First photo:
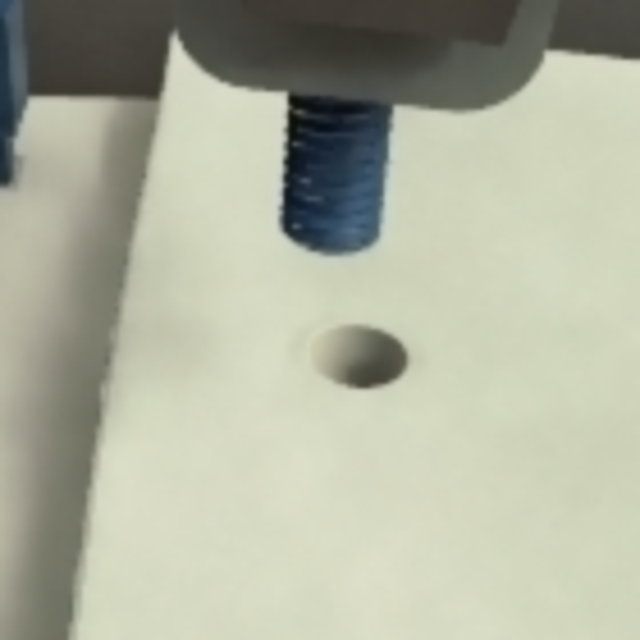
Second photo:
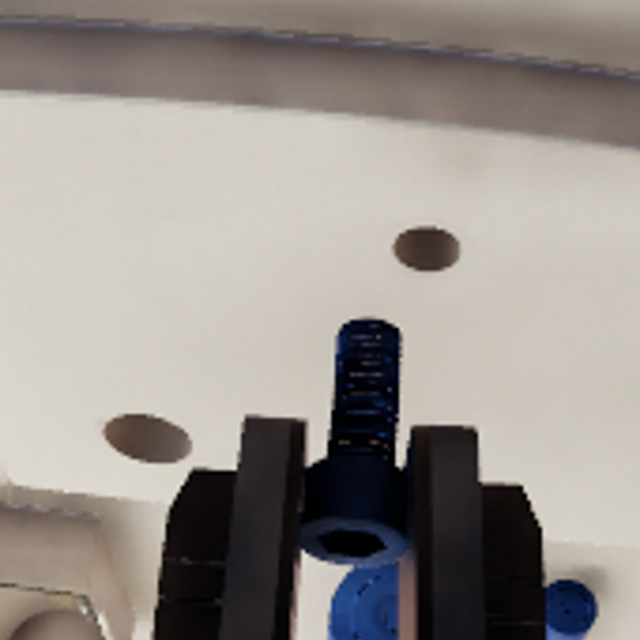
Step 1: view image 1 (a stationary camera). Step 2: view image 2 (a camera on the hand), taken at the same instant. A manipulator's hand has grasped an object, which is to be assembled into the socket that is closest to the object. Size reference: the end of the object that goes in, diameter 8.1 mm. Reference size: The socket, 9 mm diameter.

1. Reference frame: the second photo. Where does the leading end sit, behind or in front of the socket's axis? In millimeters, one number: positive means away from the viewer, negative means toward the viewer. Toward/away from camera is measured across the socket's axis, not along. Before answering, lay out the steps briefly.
The second photo: leading end at (369, 333), socket at (427, 250)
The first photo: leading end at (329, 230), socket at (357, 354)
Let g be the gap along the axis, d the offset away from the second photo's camera, and s the offset to the right in the second photo
s ≈ -6.4 mm
In the second photo it looks 10.5 mm out along the axis: 0.76 g + 0.65 d + 0.02 s = 10.5
In the first photo it looks -3.3 mm across the axis (right is positive): 0.99 d - 0.17 s = -3.3
Solving: g = 17.8 mm, d = -4.4 mm
Answer: -4.4

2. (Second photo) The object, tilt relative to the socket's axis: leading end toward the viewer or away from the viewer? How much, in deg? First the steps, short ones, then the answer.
Leading end at (369, 333)
20 mm back along its center line: (357, 479)
If it were straight, that would be at (355, 479)
The difference has a component of 0.4 px toward the viewer
At about 4.3 px/mm, that's 0.4 / 4.3 = 0.1 mm
Its rear end leans asin(0.1 / 20) = 0° that way
Answer: 0 degrees
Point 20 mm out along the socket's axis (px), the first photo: (380, 166)
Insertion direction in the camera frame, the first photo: [-0.10, 0.74, 0.67]
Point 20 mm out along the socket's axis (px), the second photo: (419, 374)
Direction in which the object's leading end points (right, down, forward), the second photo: [0.06, -0.84, 0.53]
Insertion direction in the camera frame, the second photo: [0.08, -0.85, 0.53]
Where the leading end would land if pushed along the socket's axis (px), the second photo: (380, 224)
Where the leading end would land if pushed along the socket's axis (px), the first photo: (314, 400)
